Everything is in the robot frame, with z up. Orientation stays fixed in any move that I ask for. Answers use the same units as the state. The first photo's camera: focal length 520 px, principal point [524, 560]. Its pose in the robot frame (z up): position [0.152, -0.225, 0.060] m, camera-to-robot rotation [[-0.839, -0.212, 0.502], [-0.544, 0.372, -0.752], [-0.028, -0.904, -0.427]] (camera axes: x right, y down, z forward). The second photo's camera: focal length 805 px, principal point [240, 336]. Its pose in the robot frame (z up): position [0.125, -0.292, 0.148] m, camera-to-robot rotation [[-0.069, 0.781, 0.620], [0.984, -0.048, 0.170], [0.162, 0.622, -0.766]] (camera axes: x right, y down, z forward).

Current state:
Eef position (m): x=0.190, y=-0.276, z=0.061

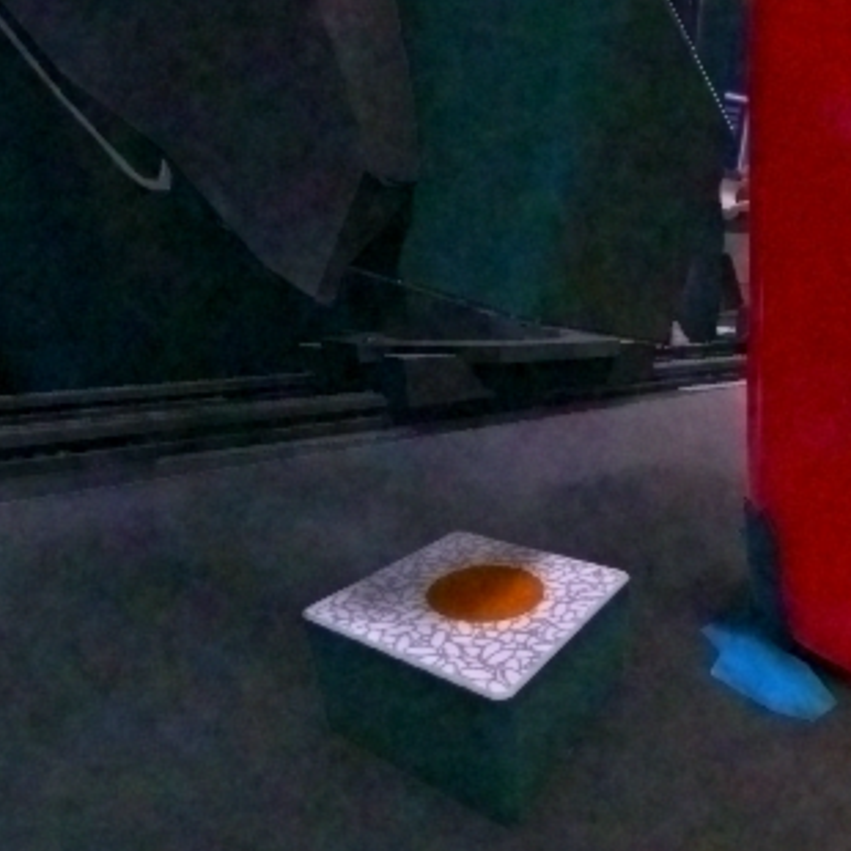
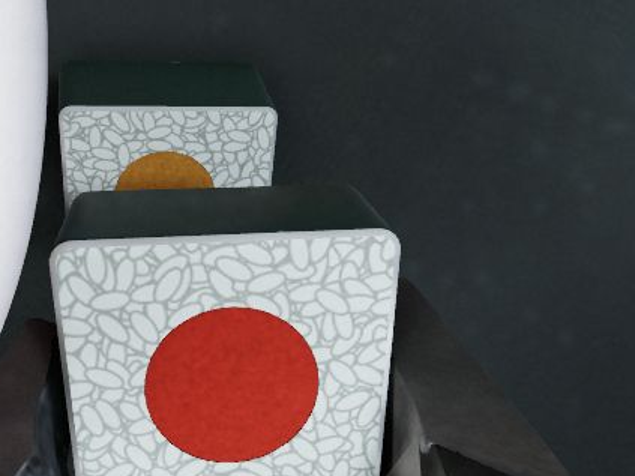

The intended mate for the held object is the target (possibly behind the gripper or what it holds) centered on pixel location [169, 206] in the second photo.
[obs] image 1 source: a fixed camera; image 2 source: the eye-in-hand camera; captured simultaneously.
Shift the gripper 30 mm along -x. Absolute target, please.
x=0.160, y=-0.276, z=0.061
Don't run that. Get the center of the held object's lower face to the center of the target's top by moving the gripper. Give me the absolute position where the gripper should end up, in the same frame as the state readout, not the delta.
x=0.195, y=-0.279, z=0.021
